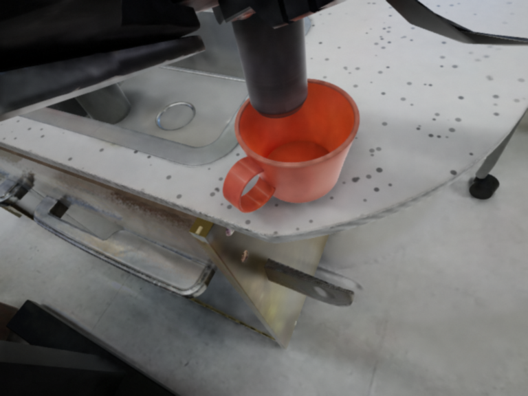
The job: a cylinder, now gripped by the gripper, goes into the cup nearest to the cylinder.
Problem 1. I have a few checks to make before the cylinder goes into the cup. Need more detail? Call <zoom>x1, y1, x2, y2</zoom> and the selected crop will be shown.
<zoom>200, 0, 440, 240</zoom>
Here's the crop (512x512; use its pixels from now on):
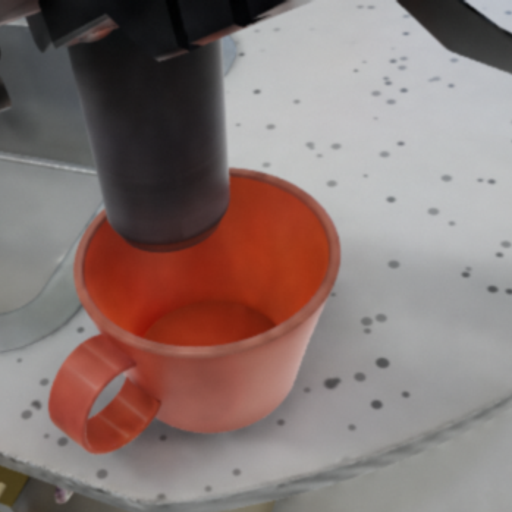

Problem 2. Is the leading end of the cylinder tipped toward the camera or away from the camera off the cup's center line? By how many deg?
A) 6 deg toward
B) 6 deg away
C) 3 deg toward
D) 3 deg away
C

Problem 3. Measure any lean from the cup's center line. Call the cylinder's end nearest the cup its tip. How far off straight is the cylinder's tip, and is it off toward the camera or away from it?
3°, toward the camera

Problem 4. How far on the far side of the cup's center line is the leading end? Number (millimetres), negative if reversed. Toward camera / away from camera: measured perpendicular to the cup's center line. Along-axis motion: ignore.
9.3

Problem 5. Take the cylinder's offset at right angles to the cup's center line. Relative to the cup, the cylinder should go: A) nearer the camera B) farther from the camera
A

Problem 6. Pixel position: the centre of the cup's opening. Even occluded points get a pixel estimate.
(202, 250)

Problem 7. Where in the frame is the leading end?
(169, 217)

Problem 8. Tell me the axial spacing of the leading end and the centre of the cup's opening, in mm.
2.2 mm

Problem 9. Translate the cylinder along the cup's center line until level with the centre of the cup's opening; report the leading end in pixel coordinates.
(170, 225)

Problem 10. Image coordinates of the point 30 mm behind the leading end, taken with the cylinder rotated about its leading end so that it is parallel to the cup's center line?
(153, 89)

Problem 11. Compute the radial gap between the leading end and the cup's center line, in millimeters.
11.4 mm
